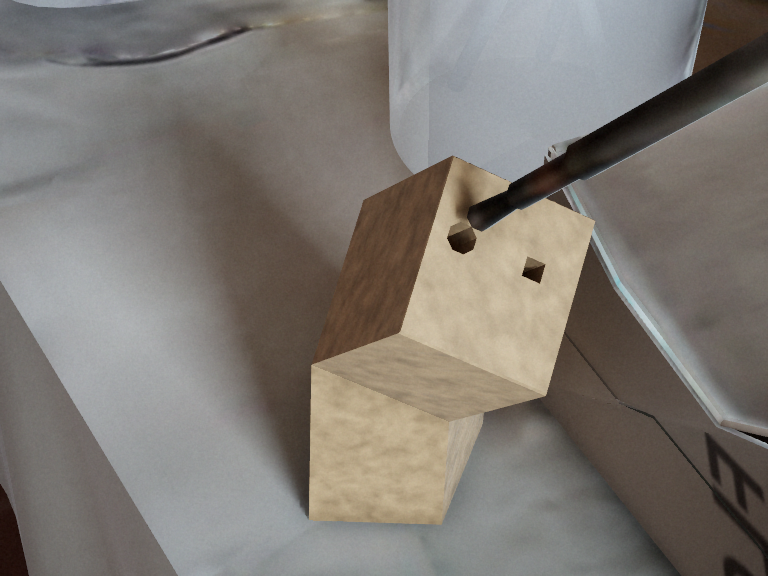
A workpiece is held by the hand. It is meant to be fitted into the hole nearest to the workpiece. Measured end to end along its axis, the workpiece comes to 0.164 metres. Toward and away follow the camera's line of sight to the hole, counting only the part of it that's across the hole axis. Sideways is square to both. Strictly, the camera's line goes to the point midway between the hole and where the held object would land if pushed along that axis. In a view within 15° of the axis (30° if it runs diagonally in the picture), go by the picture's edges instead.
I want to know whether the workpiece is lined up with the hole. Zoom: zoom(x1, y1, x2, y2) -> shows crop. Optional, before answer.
zoom(410, 170, 530, 290)
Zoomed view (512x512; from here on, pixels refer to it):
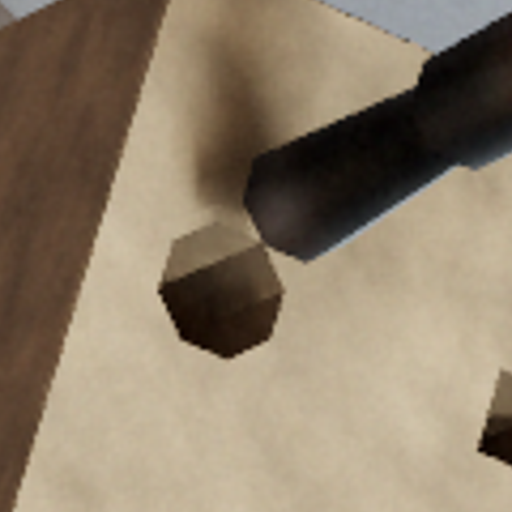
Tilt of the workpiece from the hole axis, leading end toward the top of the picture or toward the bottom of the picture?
Down
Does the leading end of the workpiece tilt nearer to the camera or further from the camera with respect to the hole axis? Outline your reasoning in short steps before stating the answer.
If it were straight, the workpiece would be seen about 29° from end-on
It's seen about 33° from end-on
Its tail end leans 33 - 29 = 4° further from the camera, so its leading end points nearer to the camera
Final answer: Nearer
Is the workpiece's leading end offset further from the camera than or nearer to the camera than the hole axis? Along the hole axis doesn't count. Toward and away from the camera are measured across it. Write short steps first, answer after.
Leading end at (288, 207), hole at (221, 290)
Gap along the axis ≈ 5.8 mm
Pushed straight in, it lands at (242, 227)
Its miss has a component of 44.3 px further from the camera
Scale that way ≈ 15.89 px/mm
Offset = 44.3 / 15.89 = 2.8 mm
Final answer: Further
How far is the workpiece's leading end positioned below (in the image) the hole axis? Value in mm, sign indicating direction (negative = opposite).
-2.7
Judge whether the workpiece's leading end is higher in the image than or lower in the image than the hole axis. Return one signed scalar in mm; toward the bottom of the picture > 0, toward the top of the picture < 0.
-2.7
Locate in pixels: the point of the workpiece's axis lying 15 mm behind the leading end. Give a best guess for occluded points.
(423, 132)
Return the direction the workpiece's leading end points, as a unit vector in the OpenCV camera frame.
[-0.45, 0.24, 0.86]
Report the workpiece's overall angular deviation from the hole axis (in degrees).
5
